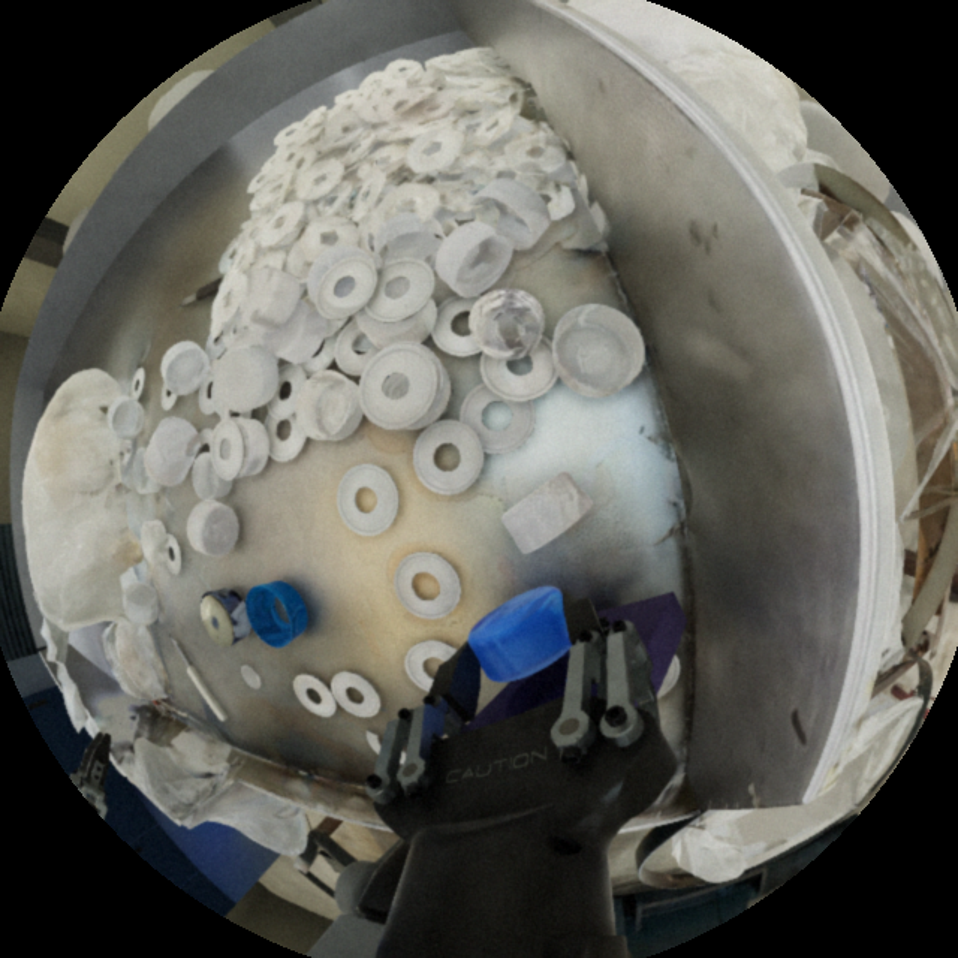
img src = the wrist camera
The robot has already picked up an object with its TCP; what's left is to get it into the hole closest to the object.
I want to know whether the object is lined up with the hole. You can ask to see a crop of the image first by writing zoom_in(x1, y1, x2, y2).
zoom_in(450, 630, 650, 830)
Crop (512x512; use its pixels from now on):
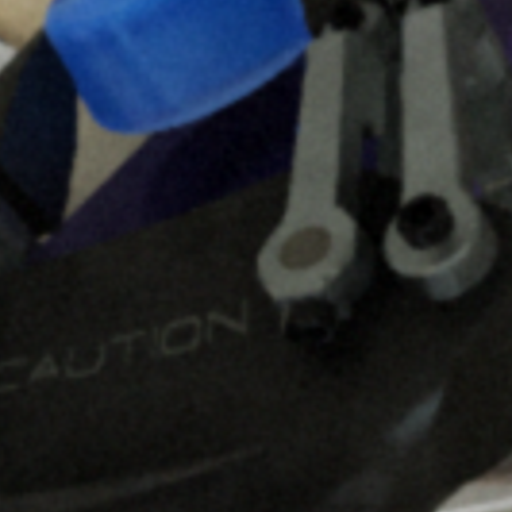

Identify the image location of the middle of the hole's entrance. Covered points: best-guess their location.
(272, 150)

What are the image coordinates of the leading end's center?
(213, 47)

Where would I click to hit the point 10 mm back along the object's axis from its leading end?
(190, 10)

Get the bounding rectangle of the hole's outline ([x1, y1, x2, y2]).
[139, 54, 412, 258]

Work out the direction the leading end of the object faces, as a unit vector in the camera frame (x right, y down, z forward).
[0.50, 0.86, -0.11]

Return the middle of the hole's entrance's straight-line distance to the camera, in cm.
18.8 cm

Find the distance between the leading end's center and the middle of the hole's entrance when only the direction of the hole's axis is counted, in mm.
18.7

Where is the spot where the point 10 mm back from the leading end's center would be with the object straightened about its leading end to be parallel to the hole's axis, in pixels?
(189, 11)

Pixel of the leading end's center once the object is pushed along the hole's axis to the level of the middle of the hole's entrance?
(254, 111)

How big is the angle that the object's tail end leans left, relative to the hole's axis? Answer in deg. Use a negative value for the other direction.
-1

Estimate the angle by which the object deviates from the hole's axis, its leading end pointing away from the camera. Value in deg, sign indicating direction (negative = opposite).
0

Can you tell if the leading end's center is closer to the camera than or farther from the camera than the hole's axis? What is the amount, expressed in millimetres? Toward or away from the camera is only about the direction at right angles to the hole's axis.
19.1 mm farther

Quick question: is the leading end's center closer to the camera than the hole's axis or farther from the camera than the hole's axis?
Farther
